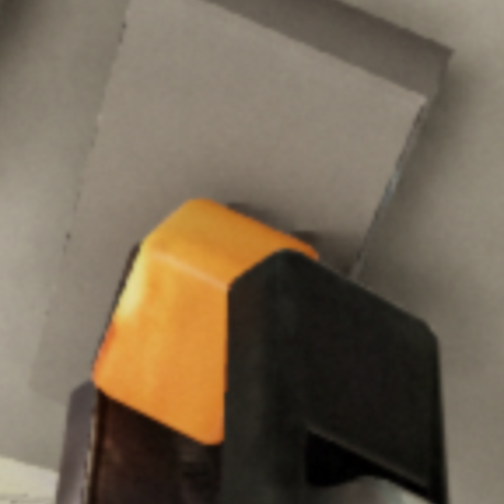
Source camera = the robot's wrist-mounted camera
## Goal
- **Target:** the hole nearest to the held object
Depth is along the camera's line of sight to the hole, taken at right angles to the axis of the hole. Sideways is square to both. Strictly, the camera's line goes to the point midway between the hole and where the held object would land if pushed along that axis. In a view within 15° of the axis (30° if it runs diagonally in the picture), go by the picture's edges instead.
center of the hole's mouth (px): (182, 337)
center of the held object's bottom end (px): (229, 293)
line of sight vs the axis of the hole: 42°
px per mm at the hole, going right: 9.0
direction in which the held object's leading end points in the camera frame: [0.45, -0.35, 0.82]
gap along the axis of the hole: 3 mm
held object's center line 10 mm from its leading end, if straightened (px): (195, 347)
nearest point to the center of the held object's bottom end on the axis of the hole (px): (173, 350)
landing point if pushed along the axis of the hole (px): (238, 281)
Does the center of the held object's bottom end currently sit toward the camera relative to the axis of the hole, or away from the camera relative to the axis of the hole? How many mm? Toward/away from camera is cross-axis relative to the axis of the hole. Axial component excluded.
toward, 11 mm
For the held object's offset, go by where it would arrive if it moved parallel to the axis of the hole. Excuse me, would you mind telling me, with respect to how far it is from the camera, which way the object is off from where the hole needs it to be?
Too near the camera
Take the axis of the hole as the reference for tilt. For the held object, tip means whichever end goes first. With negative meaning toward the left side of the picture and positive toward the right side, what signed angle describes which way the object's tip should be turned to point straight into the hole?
-9°
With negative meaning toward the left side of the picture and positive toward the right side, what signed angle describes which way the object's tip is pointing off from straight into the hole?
+9°
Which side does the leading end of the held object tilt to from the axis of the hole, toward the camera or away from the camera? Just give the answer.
away
